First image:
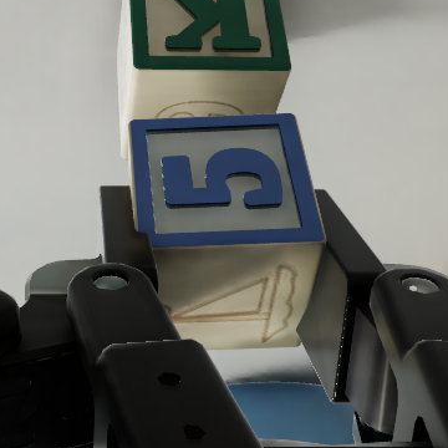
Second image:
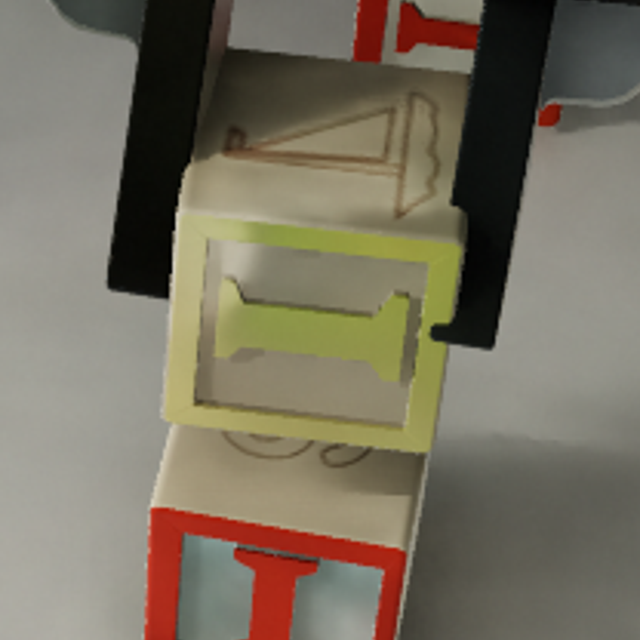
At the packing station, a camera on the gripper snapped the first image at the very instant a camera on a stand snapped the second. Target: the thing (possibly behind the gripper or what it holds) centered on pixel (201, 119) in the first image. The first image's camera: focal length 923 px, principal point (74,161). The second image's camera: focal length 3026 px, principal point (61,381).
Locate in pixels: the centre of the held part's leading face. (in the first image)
(206,172)
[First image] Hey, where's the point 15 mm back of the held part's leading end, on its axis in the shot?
(215,235)
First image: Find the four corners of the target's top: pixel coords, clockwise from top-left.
(132,68), (294,69), (261,163), (120,162)
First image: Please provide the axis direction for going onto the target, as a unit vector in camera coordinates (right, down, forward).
[-0.01, -0.83, 0.55]
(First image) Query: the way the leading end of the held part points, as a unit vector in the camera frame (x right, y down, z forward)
[-0.01, -0.74, 0.68]
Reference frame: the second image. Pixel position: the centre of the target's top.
(300,426)
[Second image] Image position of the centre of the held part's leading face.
(307,351)
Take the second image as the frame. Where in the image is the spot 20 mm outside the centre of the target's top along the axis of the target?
(312,309)
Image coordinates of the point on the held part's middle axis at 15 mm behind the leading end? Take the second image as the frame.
(319,245)
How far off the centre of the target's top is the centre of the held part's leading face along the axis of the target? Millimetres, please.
12.8 mm
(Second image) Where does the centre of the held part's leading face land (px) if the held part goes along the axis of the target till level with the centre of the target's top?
(299,424)
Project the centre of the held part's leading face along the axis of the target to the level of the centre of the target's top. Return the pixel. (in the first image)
(200,118)
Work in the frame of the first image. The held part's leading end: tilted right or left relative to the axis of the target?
left
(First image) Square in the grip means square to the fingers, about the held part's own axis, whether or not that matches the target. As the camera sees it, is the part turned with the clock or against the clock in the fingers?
against
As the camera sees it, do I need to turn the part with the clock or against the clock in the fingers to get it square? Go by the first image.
with
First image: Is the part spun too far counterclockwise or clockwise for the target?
Counterclockwise
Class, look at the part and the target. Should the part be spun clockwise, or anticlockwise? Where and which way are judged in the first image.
clockwise
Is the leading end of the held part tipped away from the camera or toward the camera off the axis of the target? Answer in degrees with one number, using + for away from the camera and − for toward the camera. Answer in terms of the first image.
9
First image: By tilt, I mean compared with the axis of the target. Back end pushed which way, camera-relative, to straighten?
Away from the camera.
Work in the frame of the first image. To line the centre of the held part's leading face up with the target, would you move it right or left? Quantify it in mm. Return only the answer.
0.1 mm right
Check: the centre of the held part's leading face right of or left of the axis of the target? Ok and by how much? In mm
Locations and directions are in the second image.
0.1 mm left
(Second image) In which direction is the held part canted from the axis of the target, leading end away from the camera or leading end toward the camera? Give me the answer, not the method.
toward
